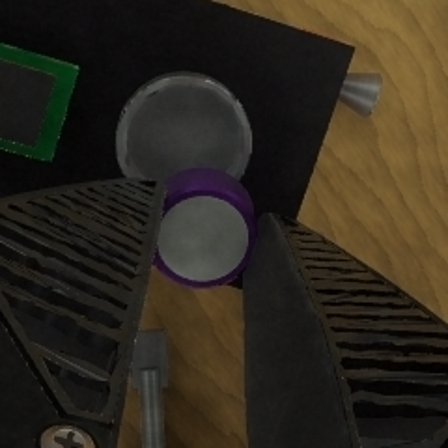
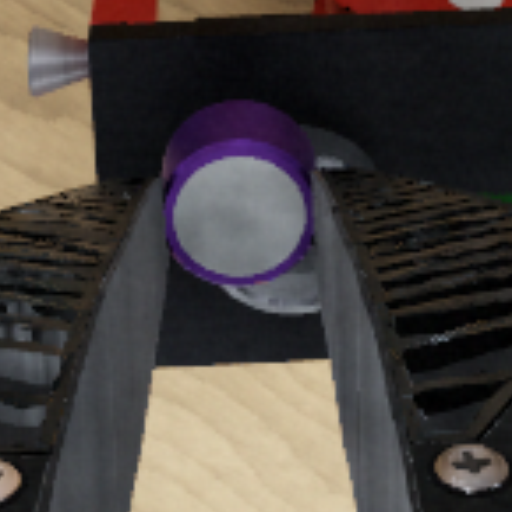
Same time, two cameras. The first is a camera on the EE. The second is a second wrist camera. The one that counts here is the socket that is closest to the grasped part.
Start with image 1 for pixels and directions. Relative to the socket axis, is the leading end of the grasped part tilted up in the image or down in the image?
Up
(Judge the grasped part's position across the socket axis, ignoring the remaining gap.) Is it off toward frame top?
No
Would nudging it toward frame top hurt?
No
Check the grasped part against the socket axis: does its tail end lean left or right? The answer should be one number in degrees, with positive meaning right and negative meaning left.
-1
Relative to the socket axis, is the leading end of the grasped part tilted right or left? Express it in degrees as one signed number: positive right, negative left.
1
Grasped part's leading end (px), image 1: [201, 216]
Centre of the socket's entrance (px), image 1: [184, 143]
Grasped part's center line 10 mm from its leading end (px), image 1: [202, 239]
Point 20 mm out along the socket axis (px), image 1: [188, 171]
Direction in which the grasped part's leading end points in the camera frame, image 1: [-0.08, -0.29, 0.95]
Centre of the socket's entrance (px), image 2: [294, 235]
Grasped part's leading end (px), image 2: [239, 168]
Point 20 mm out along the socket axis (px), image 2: [303, 357]
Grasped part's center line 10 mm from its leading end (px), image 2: [239, 217]
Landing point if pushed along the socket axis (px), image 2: [239, 159]
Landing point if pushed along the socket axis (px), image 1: [200, 213]
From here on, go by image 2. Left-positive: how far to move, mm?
-6.2 mm
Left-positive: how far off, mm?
6.2 mm
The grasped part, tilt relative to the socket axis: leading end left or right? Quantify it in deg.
0 degrees
